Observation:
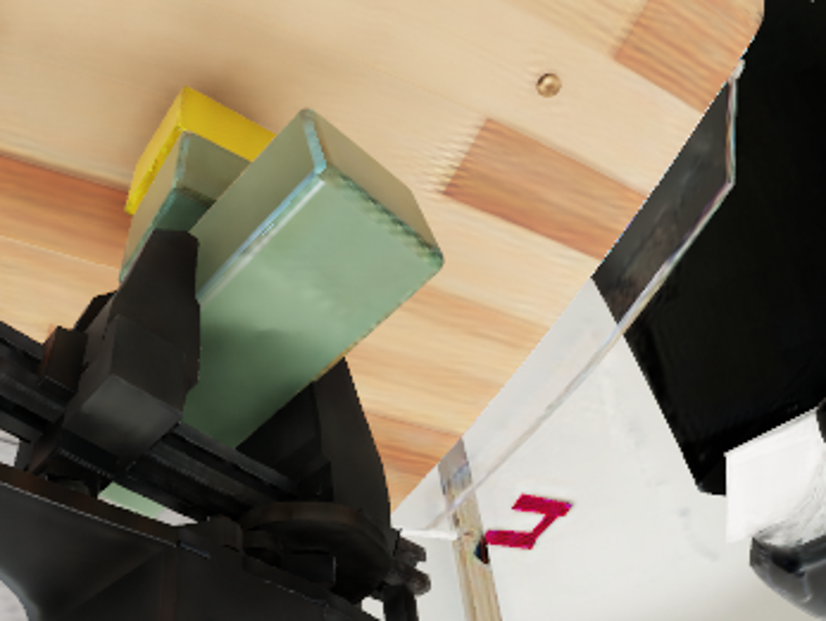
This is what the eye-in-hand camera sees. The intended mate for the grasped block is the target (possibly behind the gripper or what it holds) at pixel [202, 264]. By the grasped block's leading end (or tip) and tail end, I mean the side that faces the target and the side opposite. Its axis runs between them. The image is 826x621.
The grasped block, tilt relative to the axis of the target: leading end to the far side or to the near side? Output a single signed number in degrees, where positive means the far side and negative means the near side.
3.8
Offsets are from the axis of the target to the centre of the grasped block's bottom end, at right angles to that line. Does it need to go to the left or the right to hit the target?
left
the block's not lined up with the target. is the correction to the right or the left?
to the left
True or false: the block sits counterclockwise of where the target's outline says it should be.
False.
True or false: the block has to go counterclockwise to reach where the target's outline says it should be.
True.
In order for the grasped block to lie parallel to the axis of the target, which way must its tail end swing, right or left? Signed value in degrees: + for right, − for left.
-3.2
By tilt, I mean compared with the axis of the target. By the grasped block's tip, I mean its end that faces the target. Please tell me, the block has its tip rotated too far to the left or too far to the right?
Too far to the left.
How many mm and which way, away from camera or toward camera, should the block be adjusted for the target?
3 mm toward the camera.
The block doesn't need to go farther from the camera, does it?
No, it doesn't.
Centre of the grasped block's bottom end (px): (220, 292)
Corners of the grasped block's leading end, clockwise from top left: (305, 100), (413, 190), (158, 436), (56, 381)
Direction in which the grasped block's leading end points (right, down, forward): [-0.04, -0.61, 0.79]
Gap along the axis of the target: 6 mm
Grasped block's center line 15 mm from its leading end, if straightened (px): (218, 338)
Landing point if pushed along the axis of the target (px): (221, 276)
